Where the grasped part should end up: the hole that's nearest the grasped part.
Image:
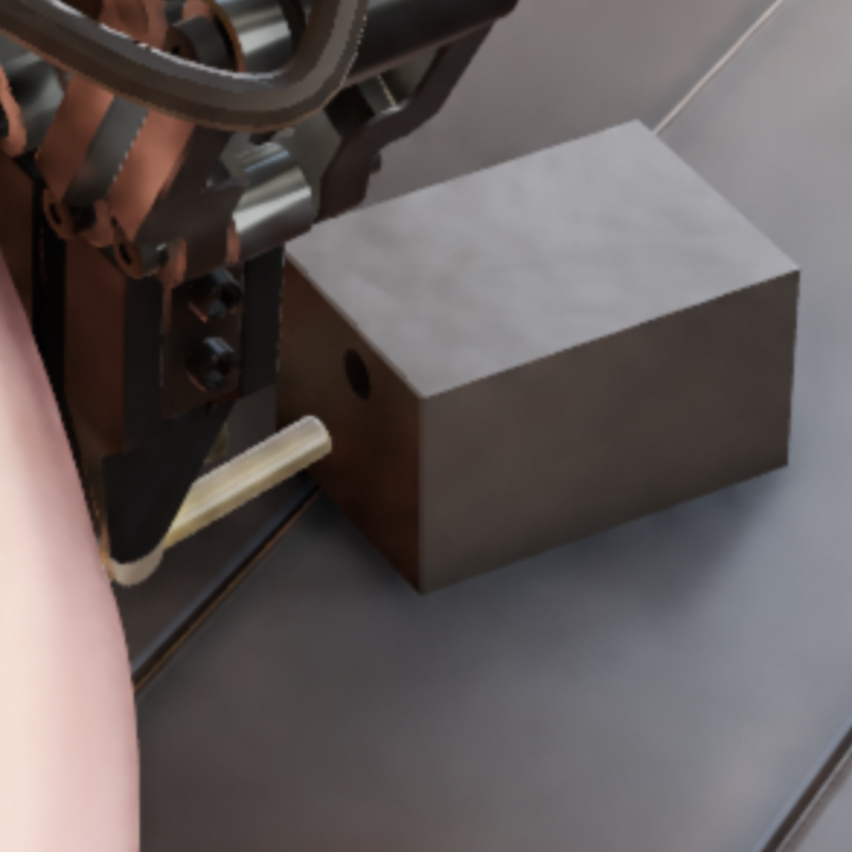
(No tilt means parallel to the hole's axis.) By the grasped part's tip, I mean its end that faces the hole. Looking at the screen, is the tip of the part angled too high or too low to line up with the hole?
Too high

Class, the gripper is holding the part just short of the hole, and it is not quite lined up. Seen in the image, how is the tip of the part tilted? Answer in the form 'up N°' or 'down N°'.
up 11°

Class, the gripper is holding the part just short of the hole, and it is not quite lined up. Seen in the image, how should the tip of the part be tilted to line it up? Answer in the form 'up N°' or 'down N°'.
down 11°

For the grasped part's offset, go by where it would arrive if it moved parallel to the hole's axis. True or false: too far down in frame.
True

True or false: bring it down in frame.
False

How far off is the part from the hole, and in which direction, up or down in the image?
5.1 mm down

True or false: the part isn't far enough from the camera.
True

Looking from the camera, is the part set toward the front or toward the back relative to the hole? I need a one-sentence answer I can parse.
It is set toward the front.

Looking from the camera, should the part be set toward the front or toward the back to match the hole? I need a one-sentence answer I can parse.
It should be set toward the back.
